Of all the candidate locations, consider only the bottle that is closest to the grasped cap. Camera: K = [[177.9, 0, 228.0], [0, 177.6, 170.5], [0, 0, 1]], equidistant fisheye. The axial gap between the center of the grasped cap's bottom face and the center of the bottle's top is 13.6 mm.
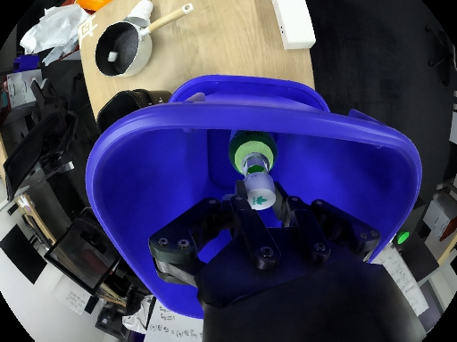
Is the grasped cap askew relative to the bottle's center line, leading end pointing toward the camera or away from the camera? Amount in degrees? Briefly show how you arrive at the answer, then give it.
If it were straight, the grasped cap would be seen about 32° from end-on
It's seen about 47° from end-on
Its tail end leans 47 - 32 = 15° away from the camera, so its leading end points toward the camera
=> Toward, 15 deg
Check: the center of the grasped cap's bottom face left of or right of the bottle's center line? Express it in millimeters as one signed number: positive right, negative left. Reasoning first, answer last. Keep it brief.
Leading end at (257,183), bottle at (256,174)
Gap along the axis ≈ 13.6 mm
Pushed straight on, it lands at (256,176)
Its miss has a component of 0.1 px right
Scale that way ≈ 0.99 px/mm
Offset = 0.1 / 0.99 = 0.1 mm
=> 0.1
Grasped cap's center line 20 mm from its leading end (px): (259,199)
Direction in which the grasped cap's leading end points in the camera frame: [0.02, -0.67, 0.74]
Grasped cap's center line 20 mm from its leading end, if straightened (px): (259,195)
